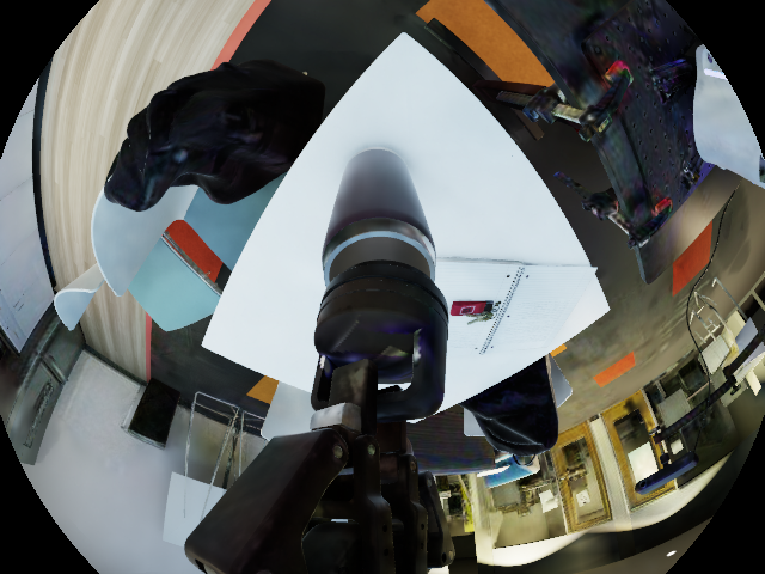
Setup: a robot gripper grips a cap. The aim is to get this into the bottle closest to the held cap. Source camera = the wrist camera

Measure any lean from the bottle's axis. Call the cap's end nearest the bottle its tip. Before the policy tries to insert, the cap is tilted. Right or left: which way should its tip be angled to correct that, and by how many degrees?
Left, 8 degrees
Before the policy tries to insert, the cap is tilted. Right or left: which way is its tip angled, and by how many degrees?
Right, 8 degrees
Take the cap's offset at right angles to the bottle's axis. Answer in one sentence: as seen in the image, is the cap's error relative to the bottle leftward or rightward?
Its error is rightward.
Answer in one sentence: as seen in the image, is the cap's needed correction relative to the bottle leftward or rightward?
Its needed correction is leftward.
